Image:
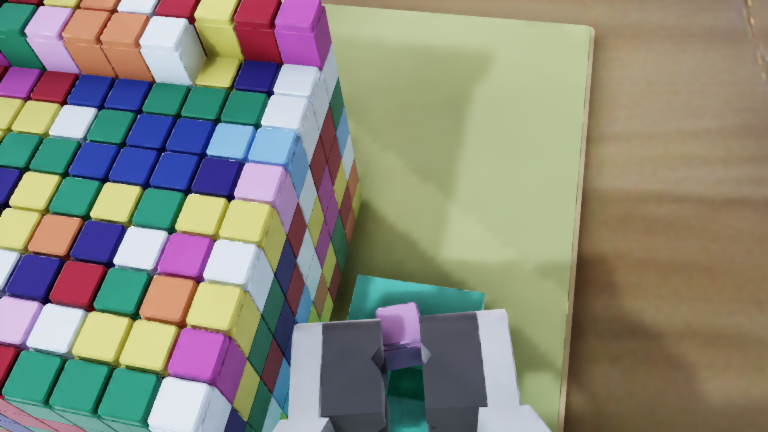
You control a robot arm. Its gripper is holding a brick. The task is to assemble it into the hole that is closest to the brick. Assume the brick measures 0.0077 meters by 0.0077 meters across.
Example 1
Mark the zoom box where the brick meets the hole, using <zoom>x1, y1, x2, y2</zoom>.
<zoom>360, 302, 490, 432</zoom>
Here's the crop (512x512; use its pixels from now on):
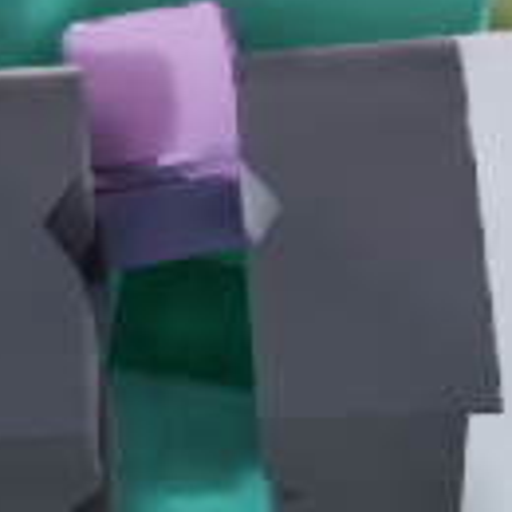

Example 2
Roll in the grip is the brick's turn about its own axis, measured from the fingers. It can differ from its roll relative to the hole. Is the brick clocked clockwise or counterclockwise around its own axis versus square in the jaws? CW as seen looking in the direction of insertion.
Counterclockwise
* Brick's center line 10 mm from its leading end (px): [156, 96]
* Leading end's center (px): [169, 183]

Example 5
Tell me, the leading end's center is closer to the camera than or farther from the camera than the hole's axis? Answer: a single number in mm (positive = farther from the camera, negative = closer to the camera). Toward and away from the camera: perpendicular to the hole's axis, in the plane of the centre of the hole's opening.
3

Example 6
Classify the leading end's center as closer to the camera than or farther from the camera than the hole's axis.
Farther
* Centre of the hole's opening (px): [184, 293]
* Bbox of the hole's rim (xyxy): [84, 199, 283, 391]
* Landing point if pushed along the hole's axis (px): [178, 235]

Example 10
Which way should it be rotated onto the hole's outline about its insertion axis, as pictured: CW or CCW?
CW
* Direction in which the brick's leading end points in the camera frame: [0.08, 0.54, 0.84]
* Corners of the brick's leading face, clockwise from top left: [77, 123], [234, 95], [265, 244], [103, 274]
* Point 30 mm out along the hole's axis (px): [143, 40]
